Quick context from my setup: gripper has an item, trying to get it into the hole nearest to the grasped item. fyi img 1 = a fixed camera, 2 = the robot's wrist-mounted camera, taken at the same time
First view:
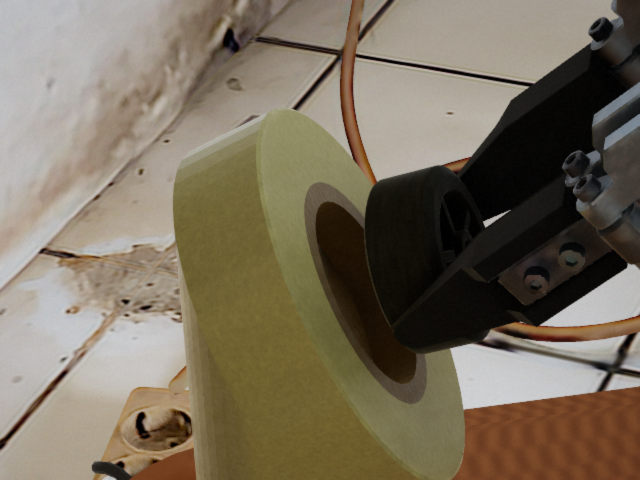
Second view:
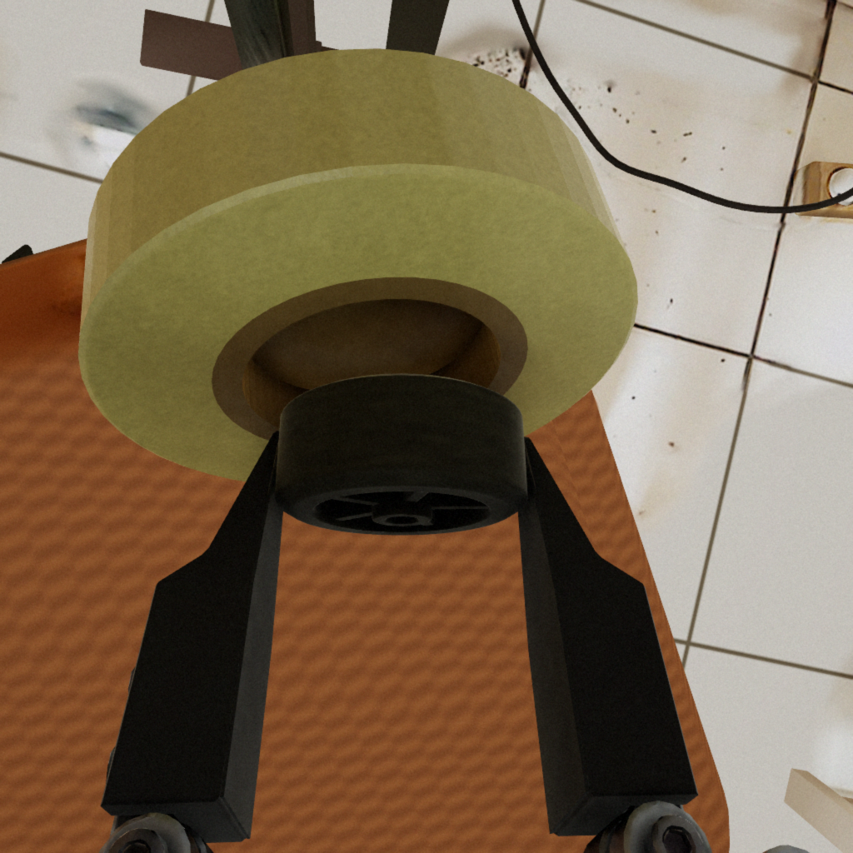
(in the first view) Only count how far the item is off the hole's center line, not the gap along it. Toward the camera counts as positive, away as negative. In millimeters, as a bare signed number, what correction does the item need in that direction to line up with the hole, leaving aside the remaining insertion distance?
3.1
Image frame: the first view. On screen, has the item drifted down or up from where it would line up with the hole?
Up
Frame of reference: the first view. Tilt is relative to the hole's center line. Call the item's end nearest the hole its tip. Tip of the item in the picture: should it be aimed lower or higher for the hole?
lower
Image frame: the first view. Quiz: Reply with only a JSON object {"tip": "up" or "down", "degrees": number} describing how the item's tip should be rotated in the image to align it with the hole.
{"tip": "down", "degrees": 11}
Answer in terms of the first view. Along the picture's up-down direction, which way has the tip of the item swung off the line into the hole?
Upward
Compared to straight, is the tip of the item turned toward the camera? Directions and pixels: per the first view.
No
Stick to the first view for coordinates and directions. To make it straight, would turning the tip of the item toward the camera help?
Yes
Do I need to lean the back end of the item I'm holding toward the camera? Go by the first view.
No.
